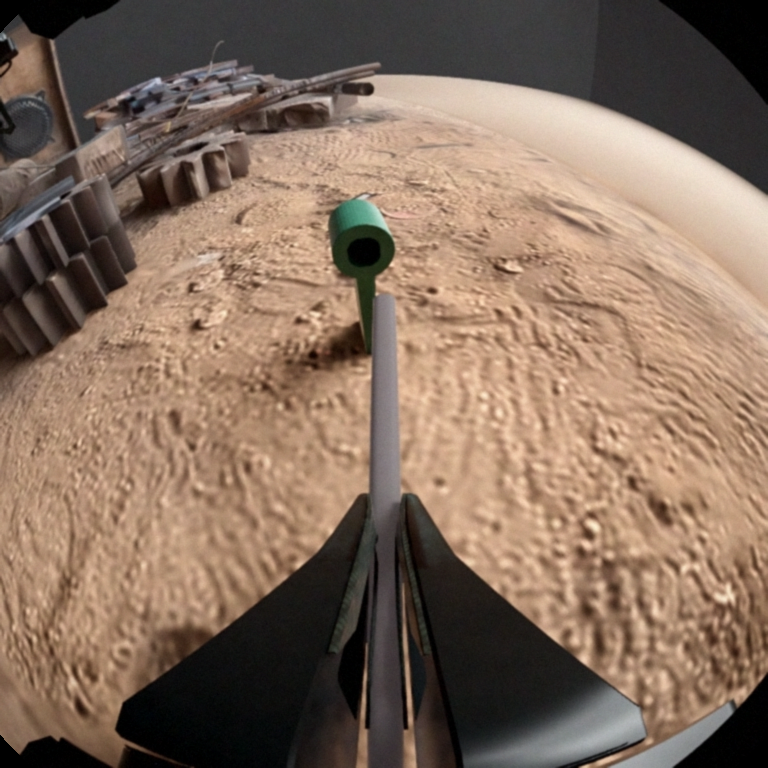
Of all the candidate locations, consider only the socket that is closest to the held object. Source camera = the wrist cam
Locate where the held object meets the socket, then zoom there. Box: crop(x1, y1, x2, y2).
crop(300, 170, 500, 370)
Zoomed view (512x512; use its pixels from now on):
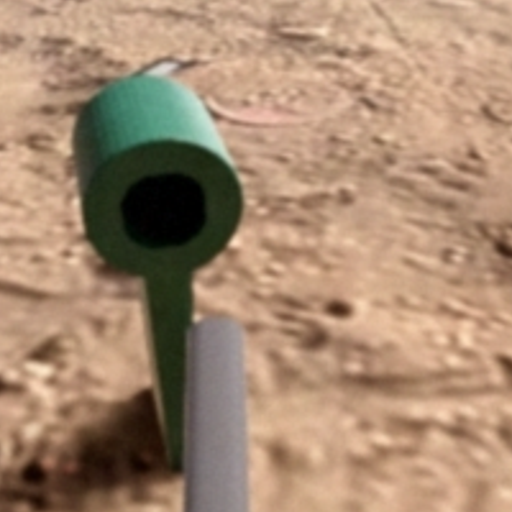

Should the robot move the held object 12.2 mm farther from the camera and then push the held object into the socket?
No. That move goes the wrong way. Tilt the held object's tail end 11° right and 3° closer to the camera, pivoting on its leading end. Shift the held object 12.2 mm closer to the camera. Then slide it straight in.

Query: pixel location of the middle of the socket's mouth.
(164, 211)

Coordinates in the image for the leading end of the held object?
(216, 338)

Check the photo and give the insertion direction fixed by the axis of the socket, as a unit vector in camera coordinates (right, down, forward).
[-0.18, -0.75, 0.64]

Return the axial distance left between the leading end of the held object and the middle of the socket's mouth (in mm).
24.6

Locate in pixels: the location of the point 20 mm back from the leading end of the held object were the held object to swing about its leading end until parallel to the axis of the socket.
(240, 416)

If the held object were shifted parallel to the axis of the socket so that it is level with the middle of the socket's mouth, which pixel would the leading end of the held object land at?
(191, 262)
